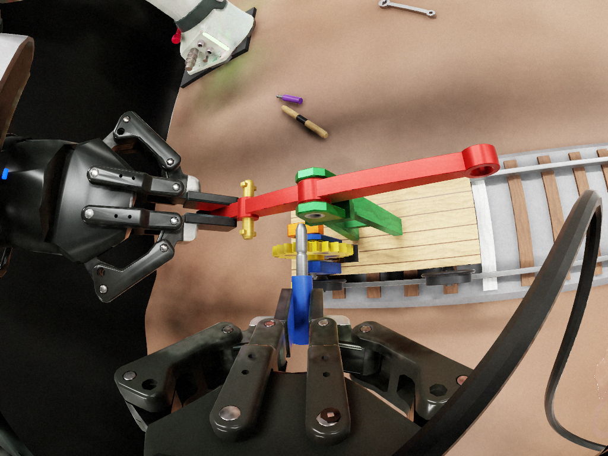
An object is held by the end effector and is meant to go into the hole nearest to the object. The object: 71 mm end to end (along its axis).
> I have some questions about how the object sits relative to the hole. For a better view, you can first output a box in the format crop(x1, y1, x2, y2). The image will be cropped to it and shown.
crop(240, 180, 340, 280)
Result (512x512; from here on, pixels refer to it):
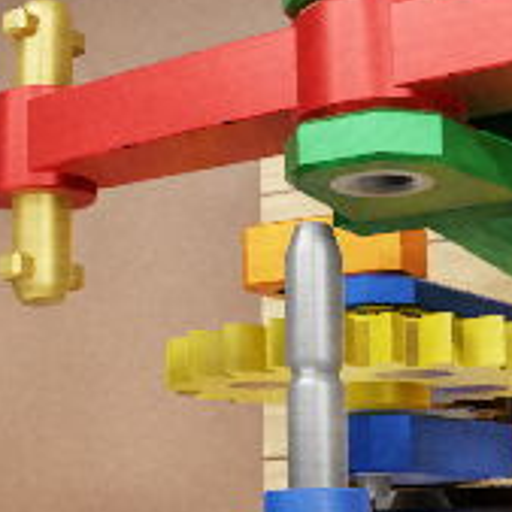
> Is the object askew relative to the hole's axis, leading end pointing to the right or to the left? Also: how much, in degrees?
0°
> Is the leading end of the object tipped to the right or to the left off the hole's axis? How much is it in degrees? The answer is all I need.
0°
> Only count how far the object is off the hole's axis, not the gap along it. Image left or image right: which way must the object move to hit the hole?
Image right
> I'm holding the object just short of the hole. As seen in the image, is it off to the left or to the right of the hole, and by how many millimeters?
To the left, 8 mm
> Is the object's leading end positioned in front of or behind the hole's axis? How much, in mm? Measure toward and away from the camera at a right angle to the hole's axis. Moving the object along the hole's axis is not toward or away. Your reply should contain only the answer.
Behind, 8 mm
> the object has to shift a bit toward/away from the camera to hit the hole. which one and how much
toward, 8 mm
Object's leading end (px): [313, 225]
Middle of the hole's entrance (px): [382, 182]
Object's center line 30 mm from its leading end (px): [317, 478]
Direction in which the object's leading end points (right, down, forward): [-0.02, -0.98, 0.21]
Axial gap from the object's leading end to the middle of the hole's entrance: 3 mm
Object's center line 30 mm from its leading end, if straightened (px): [318, 478]
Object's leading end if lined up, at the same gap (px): [382, 208]
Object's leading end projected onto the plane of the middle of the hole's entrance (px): [312, 201]
